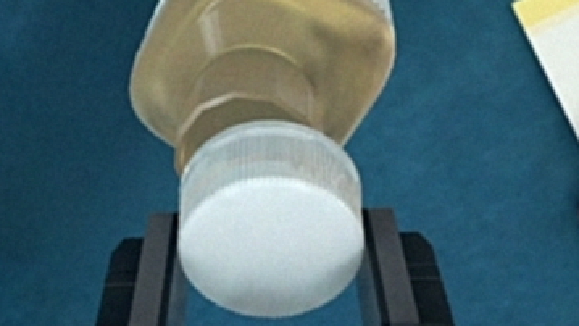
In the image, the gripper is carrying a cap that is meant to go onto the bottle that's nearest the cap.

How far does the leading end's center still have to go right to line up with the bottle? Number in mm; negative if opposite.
-5.5
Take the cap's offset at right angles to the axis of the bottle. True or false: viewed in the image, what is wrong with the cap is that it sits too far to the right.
True
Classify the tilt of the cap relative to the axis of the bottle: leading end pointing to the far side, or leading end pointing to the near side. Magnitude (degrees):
near side, 5°
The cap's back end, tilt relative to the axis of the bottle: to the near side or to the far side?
far side
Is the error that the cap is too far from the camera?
Yes
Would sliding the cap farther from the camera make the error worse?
Yes
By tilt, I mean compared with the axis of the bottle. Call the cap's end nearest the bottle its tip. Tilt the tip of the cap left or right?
Right
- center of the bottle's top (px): [247, 158]
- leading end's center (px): [269, 195]
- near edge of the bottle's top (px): [254, 92]
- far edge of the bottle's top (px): [241, 220]
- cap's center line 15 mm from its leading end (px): [270, 242]
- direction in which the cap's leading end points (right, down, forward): [0.01, -0.56, 0.83]
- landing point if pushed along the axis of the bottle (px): [271, 176]
